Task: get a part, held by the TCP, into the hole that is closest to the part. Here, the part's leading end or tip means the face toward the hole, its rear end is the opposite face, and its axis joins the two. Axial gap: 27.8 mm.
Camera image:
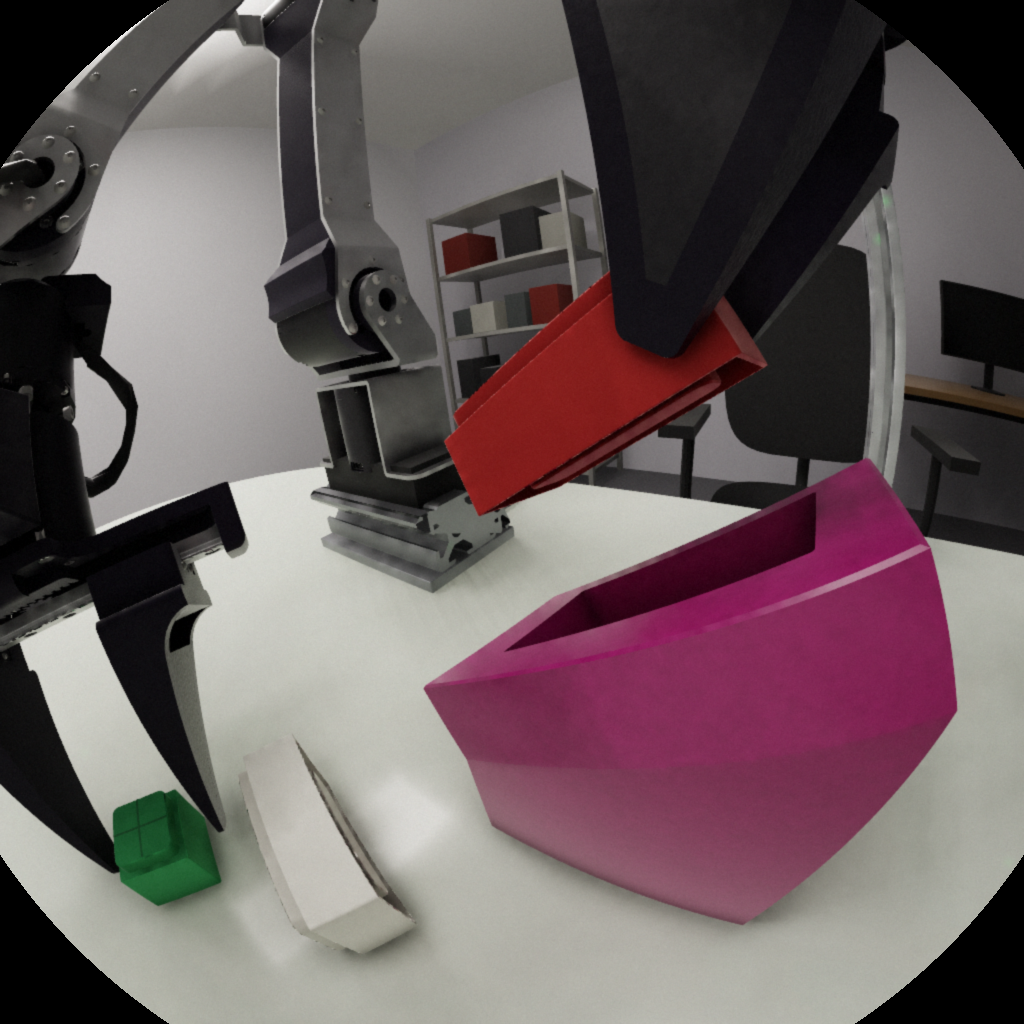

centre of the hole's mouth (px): (659, 579)
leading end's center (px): (622, 440)
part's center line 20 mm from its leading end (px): (576, 358)
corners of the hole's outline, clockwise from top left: (502, 652), (582, 591), (815, 491), (814, 550)
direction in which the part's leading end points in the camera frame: [0.43, 0.90, -0.08]
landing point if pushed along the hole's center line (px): (685, 561)
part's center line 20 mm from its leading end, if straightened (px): (573, 359)
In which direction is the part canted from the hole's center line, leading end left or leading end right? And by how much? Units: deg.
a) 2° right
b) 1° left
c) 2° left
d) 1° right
c
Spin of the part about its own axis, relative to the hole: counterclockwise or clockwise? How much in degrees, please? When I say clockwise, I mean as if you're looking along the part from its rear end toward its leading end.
clockwise, 1°
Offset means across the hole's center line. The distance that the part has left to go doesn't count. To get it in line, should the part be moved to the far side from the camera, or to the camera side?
To the camera side, 3.7 mm.
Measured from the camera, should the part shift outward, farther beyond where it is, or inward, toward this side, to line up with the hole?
Inward
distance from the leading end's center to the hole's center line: 7.3 mm
